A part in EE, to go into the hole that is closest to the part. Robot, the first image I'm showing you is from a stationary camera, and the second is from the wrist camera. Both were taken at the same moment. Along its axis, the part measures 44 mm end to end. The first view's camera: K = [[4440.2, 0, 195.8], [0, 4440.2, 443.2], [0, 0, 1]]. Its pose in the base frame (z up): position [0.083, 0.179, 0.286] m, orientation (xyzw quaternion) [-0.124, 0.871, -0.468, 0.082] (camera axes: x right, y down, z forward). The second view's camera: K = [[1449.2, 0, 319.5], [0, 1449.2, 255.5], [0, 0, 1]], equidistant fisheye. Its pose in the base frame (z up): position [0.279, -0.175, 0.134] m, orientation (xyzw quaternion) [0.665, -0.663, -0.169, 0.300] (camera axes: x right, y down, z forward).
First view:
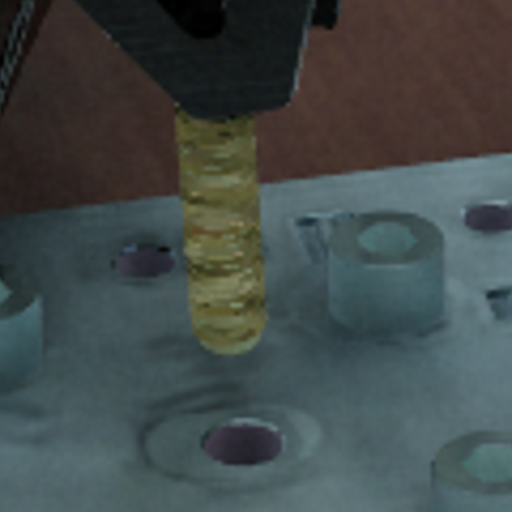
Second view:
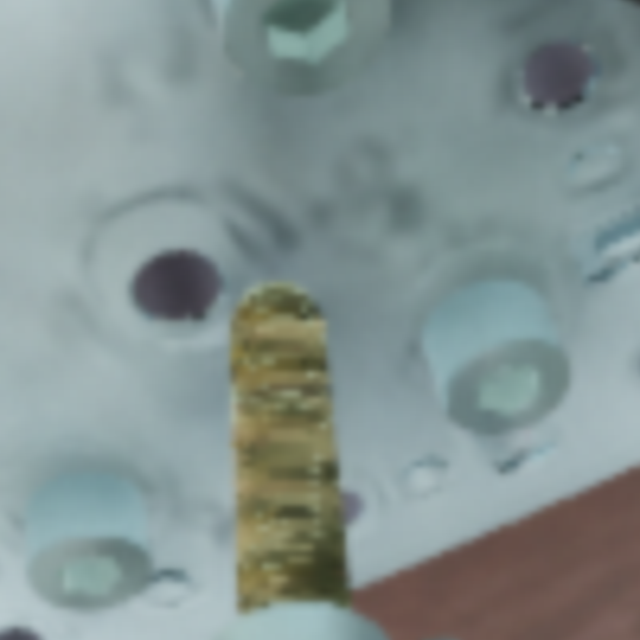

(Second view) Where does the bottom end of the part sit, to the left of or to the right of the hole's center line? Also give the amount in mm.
Right, 8.1 mm
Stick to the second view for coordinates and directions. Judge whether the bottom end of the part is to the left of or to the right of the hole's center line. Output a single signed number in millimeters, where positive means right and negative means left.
8.1
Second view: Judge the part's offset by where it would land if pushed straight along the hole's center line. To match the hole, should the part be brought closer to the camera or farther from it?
Farther
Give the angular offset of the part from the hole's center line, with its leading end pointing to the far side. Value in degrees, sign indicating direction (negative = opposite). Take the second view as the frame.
1
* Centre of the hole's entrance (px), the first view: (243, 442)
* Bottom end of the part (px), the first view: (229, 336)
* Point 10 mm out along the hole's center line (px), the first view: (241, 360)
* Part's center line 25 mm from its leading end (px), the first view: (215, 139)
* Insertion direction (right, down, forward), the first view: [0.03, 0.84, 0.55]
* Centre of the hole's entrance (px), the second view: (178, 288)
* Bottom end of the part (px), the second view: (278, 307)
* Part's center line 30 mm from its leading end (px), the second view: (296, 590)
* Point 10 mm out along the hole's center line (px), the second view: (190, 364)
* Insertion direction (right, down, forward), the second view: [-0.17, -0.62, 0.76]
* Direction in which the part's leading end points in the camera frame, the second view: [-0.06, -0.63, 0.78]
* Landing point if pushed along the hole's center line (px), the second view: (264, 251)
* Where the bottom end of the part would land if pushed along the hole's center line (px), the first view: (230, 398)
